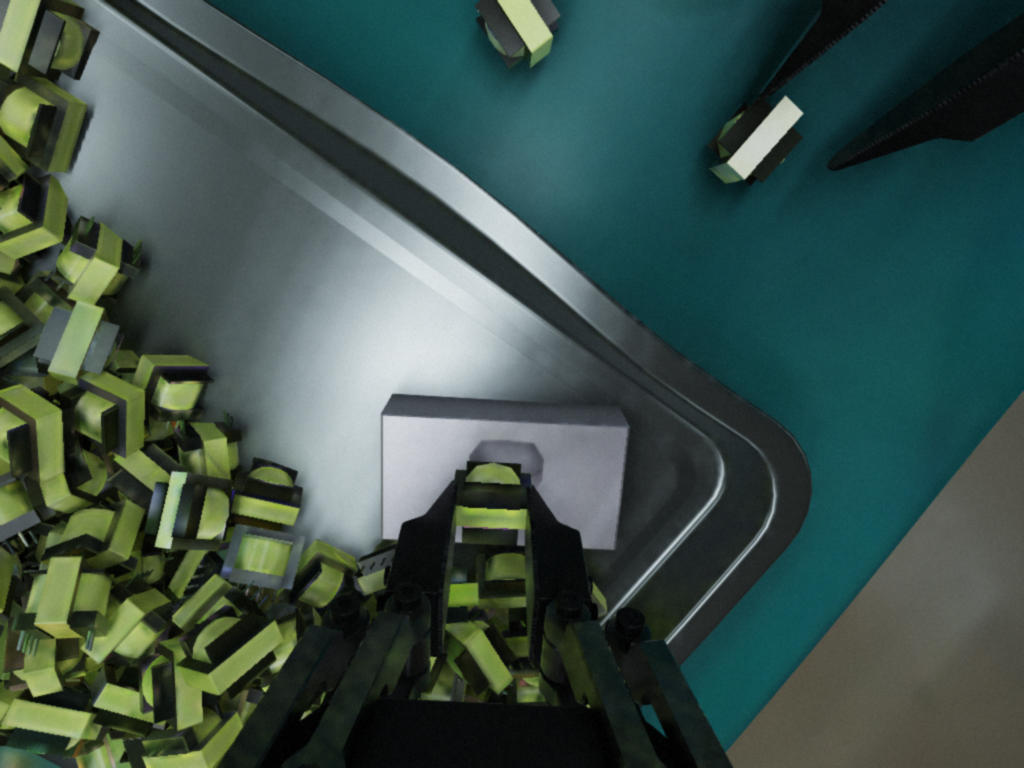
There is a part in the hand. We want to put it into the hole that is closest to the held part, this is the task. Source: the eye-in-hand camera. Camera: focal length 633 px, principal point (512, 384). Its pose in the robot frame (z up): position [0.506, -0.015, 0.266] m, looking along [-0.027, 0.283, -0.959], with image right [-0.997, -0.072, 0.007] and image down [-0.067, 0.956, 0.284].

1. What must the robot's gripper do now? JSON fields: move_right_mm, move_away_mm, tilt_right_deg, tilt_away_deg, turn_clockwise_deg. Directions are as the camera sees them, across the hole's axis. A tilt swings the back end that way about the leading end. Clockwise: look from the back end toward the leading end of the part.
{"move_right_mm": 4.2, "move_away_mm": 0.5, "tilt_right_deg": 1, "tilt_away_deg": -10, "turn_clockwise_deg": 0}
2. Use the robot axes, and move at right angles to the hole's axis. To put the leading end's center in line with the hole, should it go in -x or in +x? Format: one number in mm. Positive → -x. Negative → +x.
4.2
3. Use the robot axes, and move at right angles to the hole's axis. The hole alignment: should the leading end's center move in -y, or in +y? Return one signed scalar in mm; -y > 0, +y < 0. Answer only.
-0.3
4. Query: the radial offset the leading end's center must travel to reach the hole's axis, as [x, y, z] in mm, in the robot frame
[-4.2, 0.3, 0.0]
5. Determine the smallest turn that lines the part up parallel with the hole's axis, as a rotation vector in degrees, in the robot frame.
[10, 0, 0]
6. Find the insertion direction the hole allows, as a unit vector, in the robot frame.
[0.00, 0.00, -1.00]
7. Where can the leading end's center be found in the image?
(493, 481)
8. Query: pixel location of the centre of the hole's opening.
(505, 468)
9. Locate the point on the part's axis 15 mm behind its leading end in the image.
(491, 510)
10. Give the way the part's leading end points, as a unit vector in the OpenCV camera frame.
[0.01, -0.45, 0.89]
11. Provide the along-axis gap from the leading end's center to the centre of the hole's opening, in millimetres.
11.5 mm
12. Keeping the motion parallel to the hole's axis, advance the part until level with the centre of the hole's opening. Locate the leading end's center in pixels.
(493, 466)
